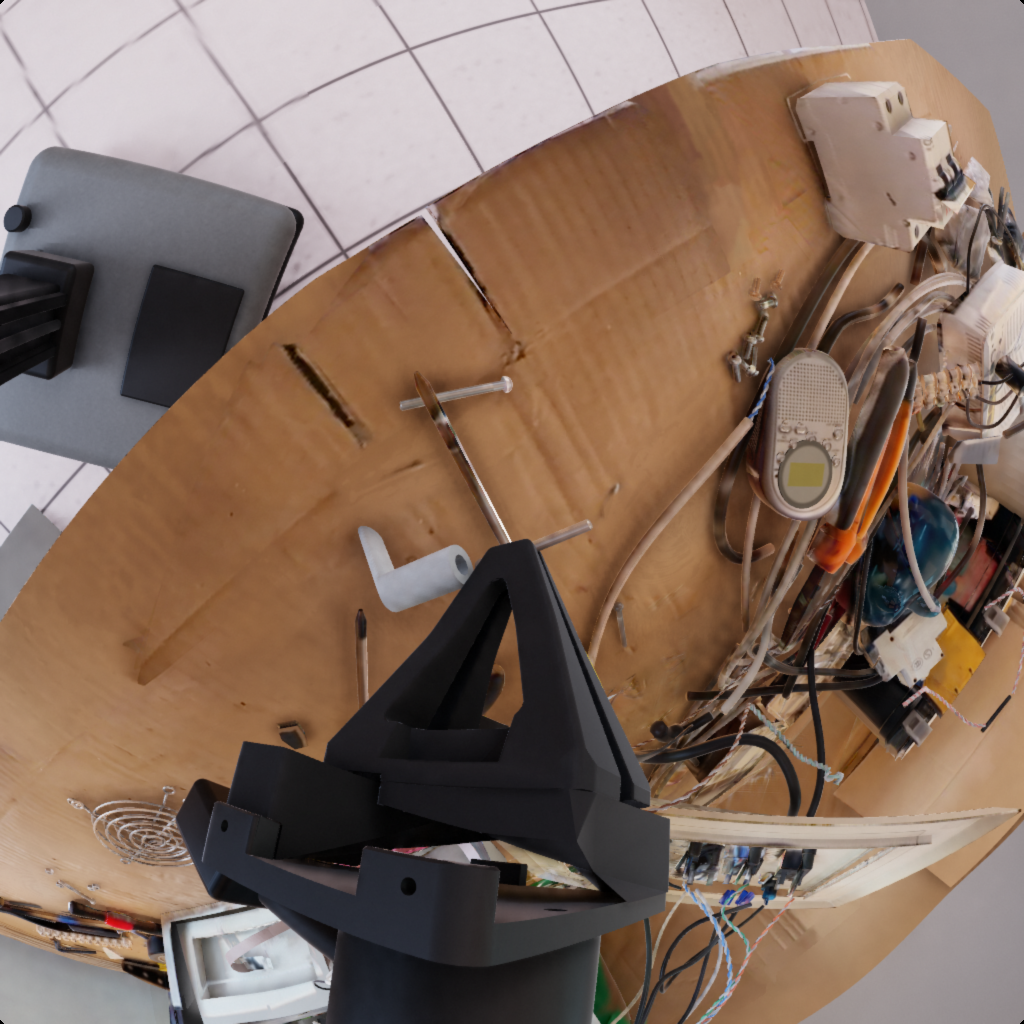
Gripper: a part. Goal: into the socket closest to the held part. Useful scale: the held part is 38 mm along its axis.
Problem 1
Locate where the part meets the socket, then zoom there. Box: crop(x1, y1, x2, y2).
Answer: crop(420, 500, 570, 650)
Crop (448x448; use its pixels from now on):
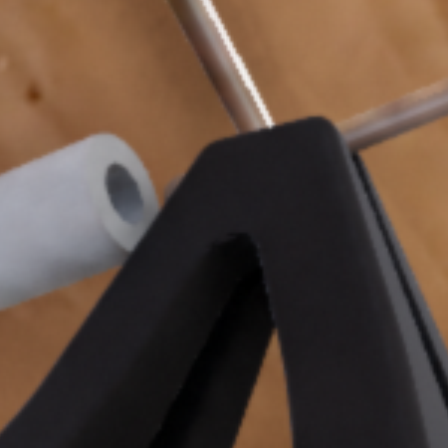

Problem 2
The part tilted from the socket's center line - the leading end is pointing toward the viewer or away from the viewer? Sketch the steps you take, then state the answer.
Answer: Leading end at [171, 208]
20 mm back along its center line: [344, 137]
If it were straight, that would be at [341, 141]
The difference has a component of 4.3 px away from the viewer
At about 3.49 px/mm, that's 4.3 / 3.49 = 1.2 mm
Its tail end leans asin(1.2 / 20) = 3° that way, so its leading end points toward the viewer
Answer: toward

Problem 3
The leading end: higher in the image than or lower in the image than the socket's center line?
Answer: lower

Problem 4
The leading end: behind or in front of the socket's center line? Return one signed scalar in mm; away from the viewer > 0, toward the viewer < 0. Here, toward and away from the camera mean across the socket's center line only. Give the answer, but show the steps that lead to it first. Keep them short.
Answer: Leading end at [171, 208], socket at [124, 193]
Gap along the axis ≈ 0.3 mm
Pushed straight in, it lands at [169, 209]
Its miss has a component of 35.6 px away from the viewer
Scale that way ≈ 4.64 px/mm
Offset = 35.6 / 4.64 = 7.7 mm
Answer: 7.7
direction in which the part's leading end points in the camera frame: [-0.87, 0.39, 0.30]
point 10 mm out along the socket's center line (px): [209, 159]
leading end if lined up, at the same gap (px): [126, 193]
